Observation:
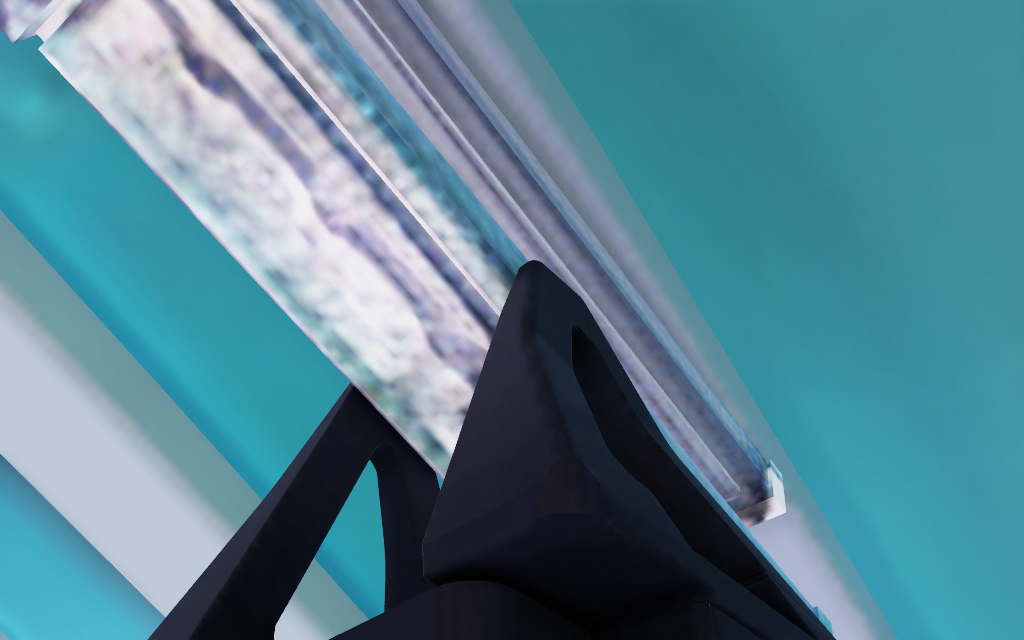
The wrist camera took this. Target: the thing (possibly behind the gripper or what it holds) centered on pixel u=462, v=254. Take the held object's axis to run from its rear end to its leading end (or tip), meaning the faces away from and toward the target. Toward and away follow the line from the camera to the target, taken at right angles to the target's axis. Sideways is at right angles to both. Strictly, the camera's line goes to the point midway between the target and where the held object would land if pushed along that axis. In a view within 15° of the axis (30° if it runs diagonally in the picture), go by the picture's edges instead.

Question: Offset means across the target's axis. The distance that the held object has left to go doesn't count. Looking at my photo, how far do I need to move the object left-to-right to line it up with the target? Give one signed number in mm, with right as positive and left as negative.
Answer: -9.3 mm
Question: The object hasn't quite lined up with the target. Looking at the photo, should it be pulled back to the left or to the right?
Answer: It should be pulled back to the left.
